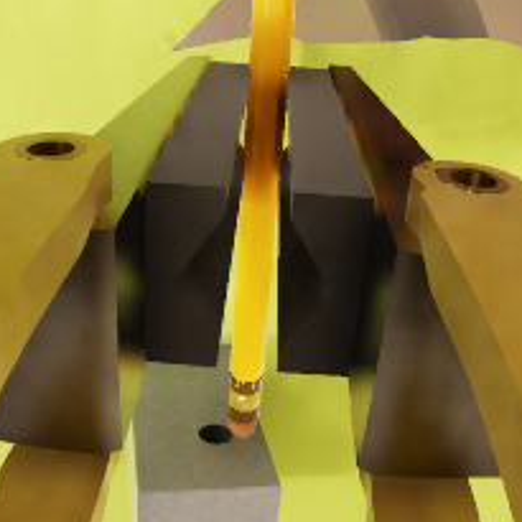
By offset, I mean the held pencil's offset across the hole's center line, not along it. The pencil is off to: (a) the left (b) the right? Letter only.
b
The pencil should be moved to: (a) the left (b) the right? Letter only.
a
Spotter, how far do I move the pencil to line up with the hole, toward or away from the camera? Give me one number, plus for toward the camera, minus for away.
-2.1 mm
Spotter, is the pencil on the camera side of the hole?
Yes
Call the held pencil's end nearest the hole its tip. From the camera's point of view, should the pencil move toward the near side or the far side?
Toward the far side.
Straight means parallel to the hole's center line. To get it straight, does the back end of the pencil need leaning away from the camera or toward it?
Away from the camera
